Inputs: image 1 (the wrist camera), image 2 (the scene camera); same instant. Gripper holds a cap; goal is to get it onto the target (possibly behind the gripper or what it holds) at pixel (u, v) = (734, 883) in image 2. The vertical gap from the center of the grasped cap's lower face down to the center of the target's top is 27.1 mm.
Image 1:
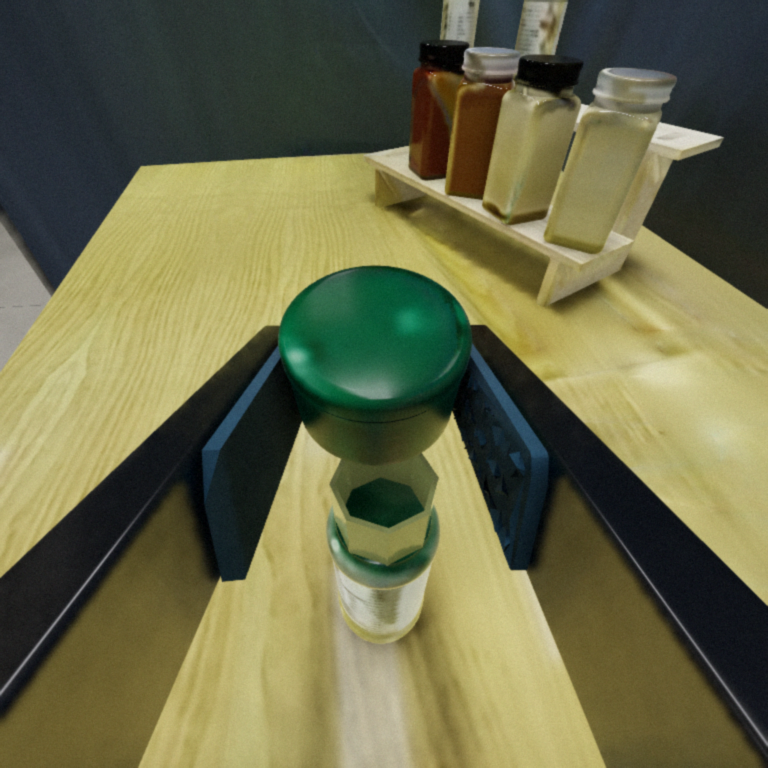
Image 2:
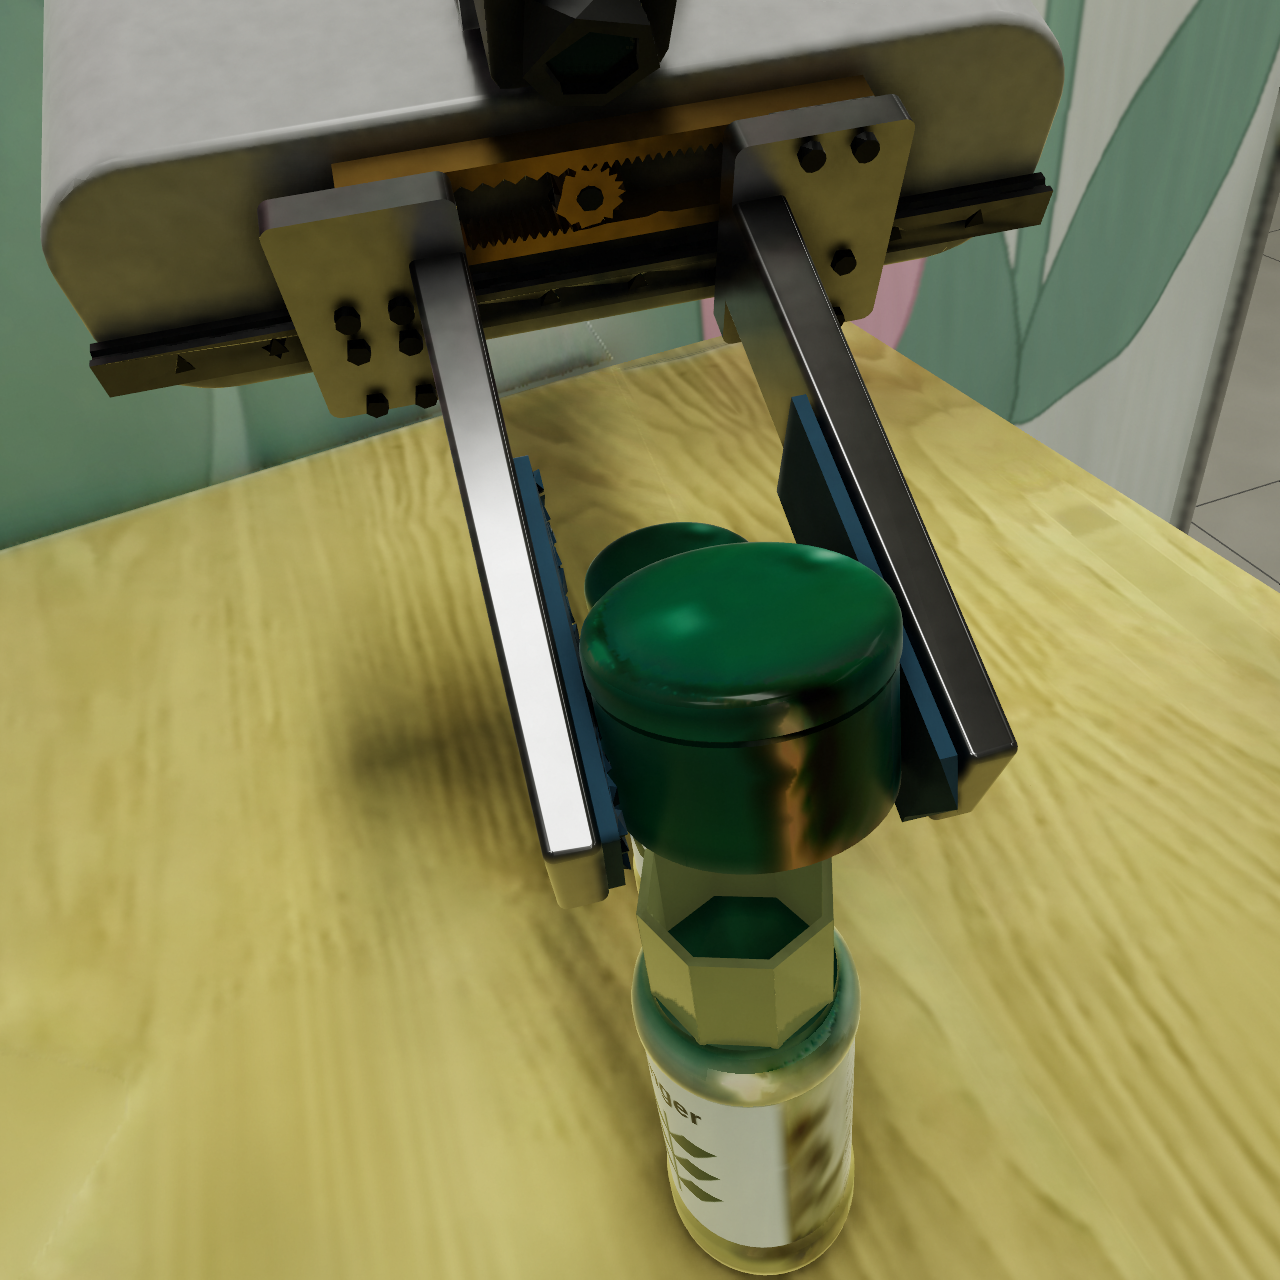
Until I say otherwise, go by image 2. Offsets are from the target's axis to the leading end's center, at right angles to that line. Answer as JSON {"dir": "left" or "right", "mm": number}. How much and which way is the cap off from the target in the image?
{"dir": "right", "mm": 3.5}

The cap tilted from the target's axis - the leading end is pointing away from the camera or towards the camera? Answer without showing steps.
Towards

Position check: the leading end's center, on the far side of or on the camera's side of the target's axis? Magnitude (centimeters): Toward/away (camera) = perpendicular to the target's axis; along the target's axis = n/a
0.47 cm to the camera's side

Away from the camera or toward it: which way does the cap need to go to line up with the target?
away
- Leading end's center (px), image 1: (375, 395)
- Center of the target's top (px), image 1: (384, 480)
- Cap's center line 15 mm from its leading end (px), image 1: (375, 352)
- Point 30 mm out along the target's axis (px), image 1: (386, 405)
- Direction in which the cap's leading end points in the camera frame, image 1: [-0.01, 0.58, 0.81]
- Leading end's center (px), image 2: (753, 775)
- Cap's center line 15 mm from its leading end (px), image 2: (742, 671)
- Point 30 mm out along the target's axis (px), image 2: (721, 732)
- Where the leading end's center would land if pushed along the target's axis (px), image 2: (762, 910)
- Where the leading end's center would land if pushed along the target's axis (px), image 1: (376, 463)

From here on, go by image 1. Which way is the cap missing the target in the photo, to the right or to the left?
It's missing it to the left.

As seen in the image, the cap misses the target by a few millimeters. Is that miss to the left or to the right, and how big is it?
To the left, 2.4 mm

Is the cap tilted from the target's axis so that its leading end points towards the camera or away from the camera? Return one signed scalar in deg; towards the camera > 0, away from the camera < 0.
-9

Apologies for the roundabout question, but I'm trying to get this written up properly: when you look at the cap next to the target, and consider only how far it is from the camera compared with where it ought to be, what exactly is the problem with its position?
It's too far from the camera

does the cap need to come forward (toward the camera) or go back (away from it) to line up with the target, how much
forward, 5.3 mm
